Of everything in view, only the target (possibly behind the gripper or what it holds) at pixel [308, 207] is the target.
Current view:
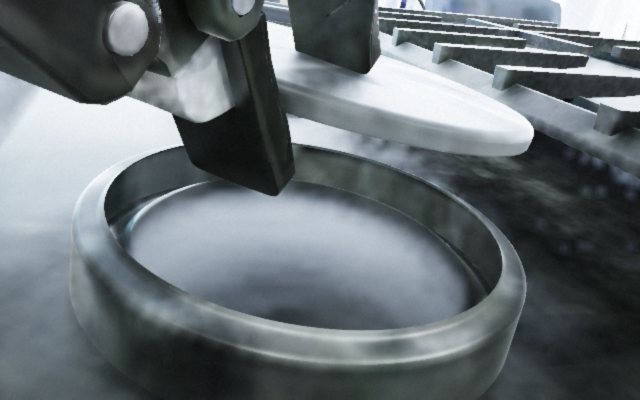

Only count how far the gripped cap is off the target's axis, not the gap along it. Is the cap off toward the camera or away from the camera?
away from the camera
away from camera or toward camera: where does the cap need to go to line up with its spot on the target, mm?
toward camera, 11.4 mm
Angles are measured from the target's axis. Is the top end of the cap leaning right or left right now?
Right
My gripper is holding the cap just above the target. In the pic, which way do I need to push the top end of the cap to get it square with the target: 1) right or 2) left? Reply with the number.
2
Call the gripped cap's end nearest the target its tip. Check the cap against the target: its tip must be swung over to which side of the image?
Right
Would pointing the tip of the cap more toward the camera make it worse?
Yes
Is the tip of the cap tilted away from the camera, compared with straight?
No
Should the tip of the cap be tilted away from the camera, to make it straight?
Yes
